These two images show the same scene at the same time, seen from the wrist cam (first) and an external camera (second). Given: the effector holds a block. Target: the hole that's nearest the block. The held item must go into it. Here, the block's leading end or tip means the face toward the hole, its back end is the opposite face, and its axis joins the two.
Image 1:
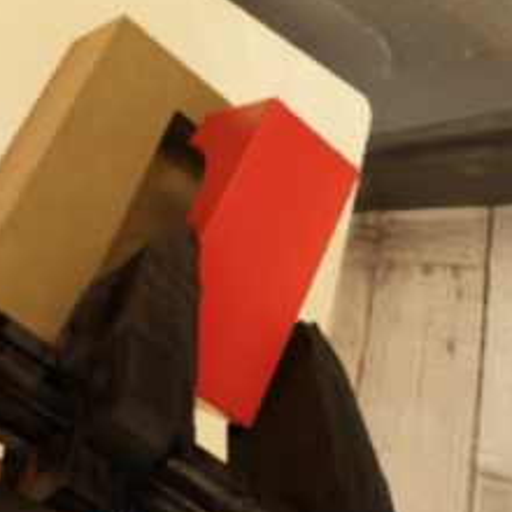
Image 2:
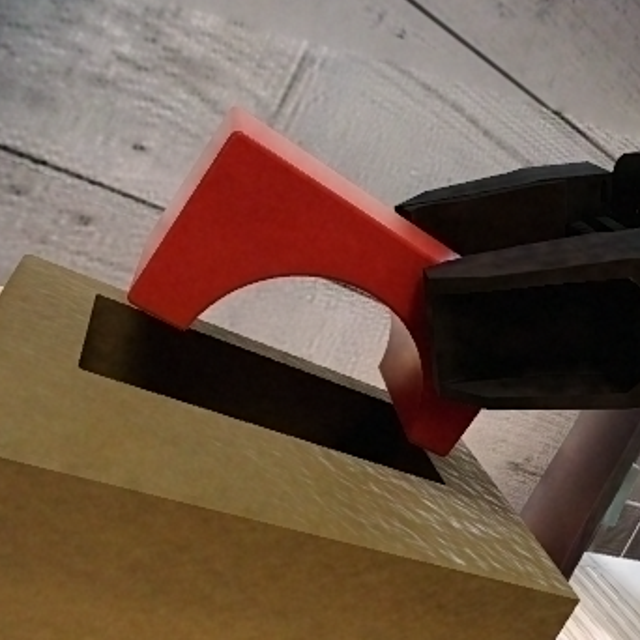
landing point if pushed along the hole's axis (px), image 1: (171, 249)
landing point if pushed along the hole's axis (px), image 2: (275, 391)
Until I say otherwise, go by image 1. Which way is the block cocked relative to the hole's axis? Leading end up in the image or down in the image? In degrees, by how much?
2.3° up
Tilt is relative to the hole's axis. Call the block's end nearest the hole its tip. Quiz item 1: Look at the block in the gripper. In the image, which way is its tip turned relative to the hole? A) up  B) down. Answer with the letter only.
A
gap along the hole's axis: 8.1 mm
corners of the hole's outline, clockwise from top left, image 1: (176, 108), (259, 175), (167, 409), (60, 346)
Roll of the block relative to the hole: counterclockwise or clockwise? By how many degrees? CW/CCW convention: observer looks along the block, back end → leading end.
2.8° clockwise
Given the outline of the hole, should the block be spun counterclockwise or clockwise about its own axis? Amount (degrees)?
2.8° counterclockwise
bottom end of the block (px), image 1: (190, 249)
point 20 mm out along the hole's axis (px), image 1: (222, 248)
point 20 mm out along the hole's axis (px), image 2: (326, 296)
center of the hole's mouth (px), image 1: (172, 249)
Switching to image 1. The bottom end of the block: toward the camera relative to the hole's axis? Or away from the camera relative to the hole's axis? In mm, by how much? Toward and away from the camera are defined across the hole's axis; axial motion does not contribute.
0.3 mm toward
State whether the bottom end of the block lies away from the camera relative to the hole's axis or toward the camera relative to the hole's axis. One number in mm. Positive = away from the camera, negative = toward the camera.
-0.3
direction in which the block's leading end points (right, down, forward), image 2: [-0.59, 0.80, 0.13]
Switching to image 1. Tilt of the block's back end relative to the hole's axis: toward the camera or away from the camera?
toward
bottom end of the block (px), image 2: (296, 353)
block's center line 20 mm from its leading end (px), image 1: (236, 251)
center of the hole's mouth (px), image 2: (274, 391)
